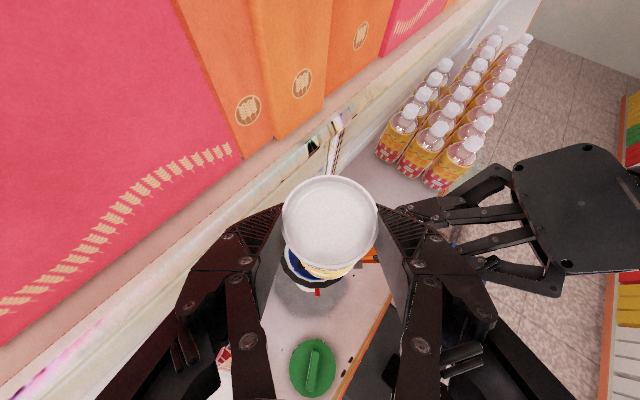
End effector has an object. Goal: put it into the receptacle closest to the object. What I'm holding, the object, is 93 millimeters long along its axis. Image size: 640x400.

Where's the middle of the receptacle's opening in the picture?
x=316, y=247

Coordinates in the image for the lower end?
x=327, y=247

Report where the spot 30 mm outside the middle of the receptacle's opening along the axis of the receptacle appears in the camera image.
x=317, y=240

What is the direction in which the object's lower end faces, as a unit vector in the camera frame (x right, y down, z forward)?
[0.02, 0.41, 0.91]

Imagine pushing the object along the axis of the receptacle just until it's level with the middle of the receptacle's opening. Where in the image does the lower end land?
x=327, y=248

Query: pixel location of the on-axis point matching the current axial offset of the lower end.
x=316, y=246

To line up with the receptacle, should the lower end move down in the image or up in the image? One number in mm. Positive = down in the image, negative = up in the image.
-0.9

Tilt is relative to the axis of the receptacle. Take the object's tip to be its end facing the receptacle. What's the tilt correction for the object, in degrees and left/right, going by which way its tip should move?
5° left

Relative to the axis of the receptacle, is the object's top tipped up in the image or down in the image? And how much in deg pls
down, 1°
